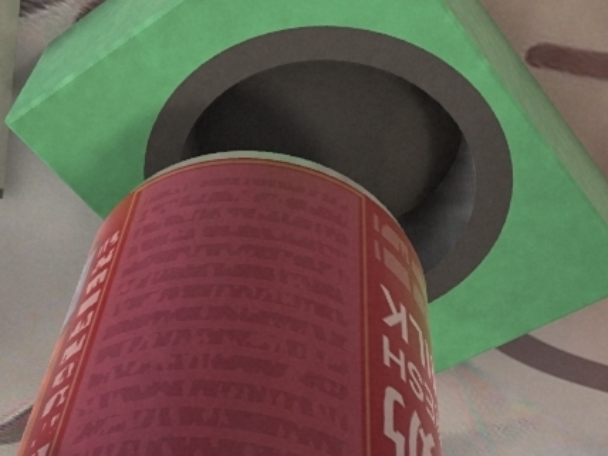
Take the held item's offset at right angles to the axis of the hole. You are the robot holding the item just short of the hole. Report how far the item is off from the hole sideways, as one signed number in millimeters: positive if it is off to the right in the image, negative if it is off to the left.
-12.7 mm
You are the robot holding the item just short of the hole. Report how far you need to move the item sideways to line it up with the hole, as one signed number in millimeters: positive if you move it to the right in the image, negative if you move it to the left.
+12.7 mm
